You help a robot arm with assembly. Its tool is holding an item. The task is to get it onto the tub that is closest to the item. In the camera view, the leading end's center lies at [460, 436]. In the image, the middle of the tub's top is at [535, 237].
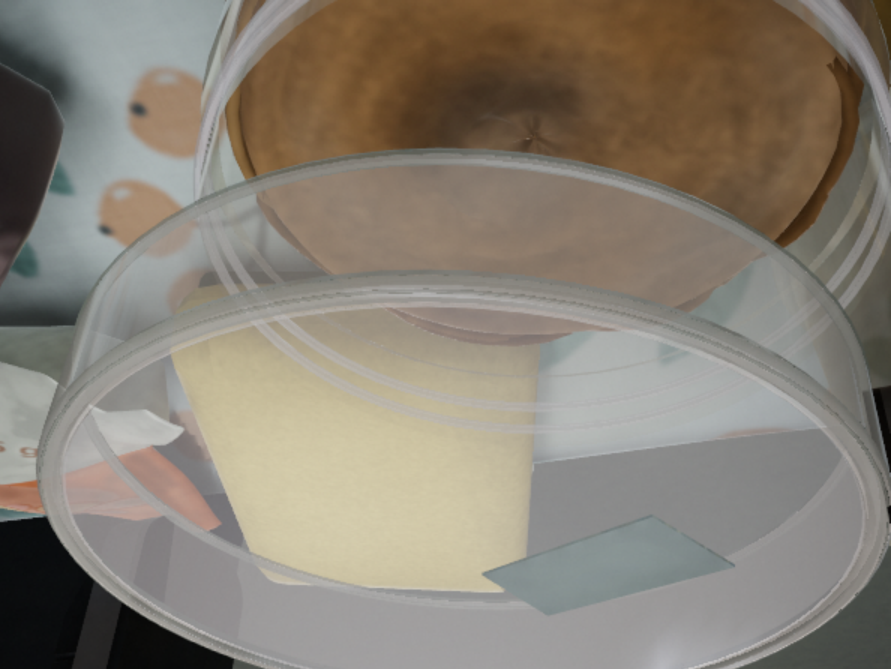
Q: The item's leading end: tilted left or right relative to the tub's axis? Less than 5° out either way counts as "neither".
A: neither

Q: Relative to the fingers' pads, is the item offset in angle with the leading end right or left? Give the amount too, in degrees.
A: 0°

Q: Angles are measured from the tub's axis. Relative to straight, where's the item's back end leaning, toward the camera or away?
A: It's leaning away from the camera.

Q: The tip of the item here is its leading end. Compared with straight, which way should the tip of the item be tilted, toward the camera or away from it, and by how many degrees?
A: Away from the camera, 2°

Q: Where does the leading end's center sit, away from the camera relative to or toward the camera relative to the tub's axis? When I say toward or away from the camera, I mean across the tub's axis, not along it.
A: away

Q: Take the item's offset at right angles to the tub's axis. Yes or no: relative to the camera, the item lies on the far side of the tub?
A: Yes

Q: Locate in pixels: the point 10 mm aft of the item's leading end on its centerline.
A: [455, 517]

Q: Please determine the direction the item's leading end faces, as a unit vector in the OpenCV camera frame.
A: [0.07, -0.80, 0.60]

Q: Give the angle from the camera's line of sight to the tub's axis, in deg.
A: 45°

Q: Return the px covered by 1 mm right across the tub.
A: 8.6

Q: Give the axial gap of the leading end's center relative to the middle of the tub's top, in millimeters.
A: 24.2 mm

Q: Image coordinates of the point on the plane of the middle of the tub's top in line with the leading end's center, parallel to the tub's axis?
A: [467, 274]

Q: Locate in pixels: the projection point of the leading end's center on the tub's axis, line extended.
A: [536, 402]

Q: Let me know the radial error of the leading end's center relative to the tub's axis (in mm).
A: 10.3 mm
